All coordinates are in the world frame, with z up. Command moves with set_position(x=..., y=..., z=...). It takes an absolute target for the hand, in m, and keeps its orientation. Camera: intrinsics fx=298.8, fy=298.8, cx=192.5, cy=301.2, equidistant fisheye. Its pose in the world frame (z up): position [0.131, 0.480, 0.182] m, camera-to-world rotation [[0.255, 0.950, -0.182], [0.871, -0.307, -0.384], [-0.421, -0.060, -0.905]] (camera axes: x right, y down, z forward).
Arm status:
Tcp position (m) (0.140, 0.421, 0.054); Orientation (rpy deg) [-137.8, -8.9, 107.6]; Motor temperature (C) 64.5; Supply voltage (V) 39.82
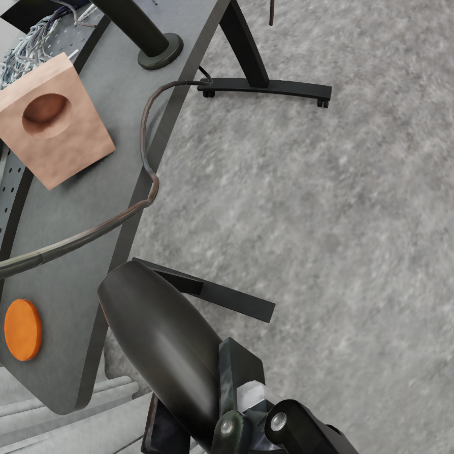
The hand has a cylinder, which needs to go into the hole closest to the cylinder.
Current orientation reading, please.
[-137.8, -8.9, 107.6]
